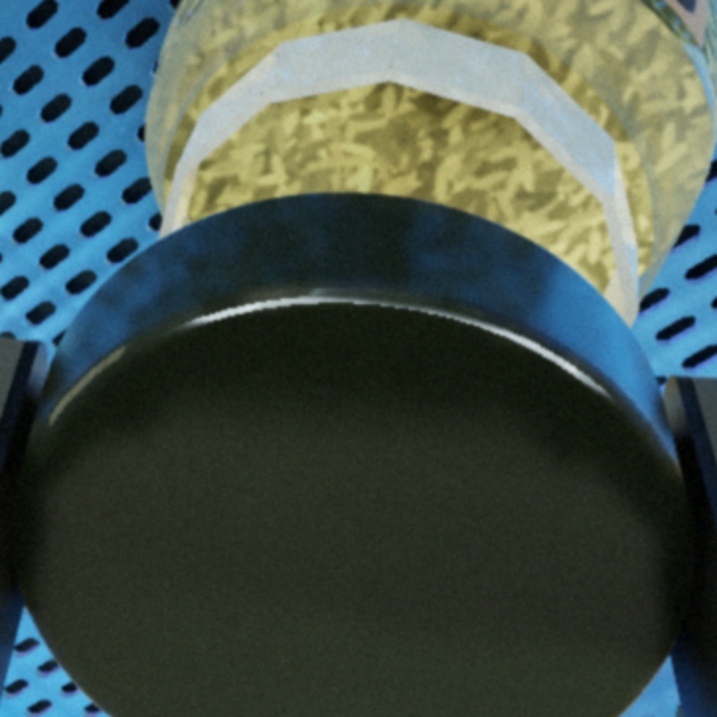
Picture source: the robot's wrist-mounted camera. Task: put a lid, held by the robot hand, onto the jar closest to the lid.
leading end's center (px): (346, 455)
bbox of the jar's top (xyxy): [155, 72, 635, 478]
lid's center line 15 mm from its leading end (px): (344, 555)
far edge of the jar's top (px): (346, 472)
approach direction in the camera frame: [0.24, -0.47, 0.85]
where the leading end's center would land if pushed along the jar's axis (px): (381, 292)
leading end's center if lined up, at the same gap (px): (351, 451)

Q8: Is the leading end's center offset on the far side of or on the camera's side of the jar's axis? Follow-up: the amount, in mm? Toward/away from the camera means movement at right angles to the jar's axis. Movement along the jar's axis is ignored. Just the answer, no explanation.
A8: far side, 0.6 mm

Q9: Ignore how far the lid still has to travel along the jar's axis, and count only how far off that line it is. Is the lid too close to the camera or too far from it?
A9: Too far

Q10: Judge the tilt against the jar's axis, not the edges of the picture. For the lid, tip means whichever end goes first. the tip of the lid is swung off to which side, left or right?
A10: left
